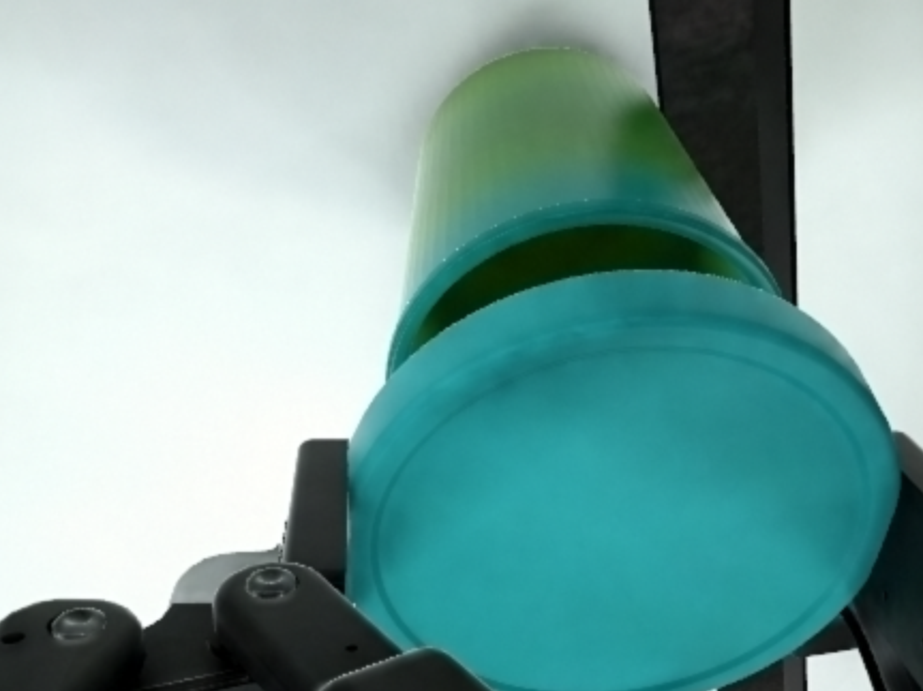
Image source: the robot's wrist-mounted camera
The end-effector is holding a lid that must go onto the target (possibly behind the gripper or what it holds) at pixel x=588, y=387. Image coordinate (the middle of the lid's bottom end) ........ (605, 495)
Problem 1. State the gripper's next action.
Move the lid 11 mm further from the camera. Then slide it straight on.

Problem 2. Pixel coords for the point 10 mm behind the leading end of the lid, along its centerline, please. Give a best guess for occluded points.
(618, 548)

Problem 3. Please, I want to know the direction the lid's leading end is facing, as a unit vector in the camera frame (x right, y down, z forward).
[-0.04, -0.65, 0.76]

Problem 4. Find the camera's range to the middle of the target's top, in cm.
19.6 cm

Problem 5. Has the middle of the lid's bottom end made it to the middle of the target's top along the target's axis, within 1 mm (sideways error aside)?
No

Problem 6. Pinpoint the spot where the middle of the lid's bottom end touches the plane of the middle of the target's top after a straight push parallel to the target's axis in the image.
(573, 338)
